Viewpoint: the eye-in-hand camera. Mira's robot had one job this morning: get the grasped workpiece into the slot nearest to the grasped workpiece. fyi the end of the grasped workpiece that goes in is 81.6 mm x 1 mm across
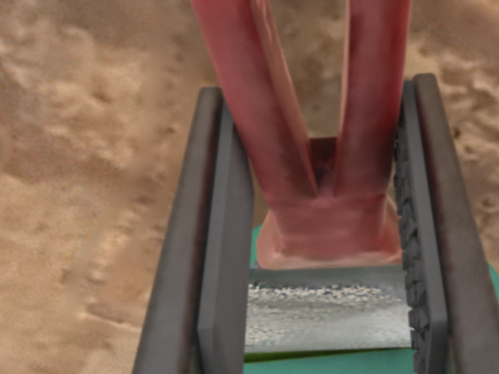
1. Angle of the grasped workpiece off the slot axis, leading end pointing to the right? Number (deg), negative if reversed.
1

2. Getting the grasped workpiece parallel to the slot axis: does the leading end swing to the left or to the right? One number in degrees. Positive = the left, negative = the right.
1

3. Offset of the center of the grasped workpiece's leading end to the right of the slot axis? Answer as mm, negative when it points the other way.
0.5

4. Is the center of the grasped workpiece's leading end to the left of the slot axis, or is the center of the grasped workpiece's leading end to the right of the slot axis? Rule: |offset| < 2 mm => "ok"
ok

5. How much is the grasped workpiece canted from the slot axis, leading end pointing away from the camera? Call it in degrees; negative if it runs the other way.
9

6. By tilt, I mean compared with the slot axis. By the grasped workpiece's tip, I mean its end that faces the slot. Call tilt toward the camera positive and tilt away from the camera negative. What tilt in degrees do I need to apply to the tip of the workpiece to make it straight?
+9°

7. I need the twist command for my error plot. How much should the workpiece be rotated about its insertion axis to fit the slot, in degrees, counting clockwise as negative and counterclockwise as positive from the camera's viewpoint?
4°

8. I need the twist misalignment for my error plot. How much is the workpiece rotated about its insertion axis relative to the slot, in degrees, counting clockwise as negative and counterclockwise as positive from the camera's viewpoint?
-4°

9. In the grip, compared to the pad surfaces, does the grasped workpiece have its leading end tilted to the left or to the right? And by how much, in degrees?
0 degrees
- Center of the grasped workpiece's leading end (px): x=346, y=348
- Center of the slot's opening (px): x=345, y=349
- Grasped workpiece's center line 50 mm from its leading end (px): x=341, y=301
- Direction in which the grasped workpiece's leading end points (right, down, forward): [0.07, 0.40, 0.91]
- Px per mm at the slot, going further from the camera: 2.6
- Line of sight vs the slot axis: 25 degrees
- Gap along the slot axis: 1.4 mm
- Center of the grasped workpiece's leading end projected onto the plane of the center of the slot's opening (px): x=346, y=349
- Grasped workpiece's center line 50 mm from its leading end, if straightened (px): x=341, y=276
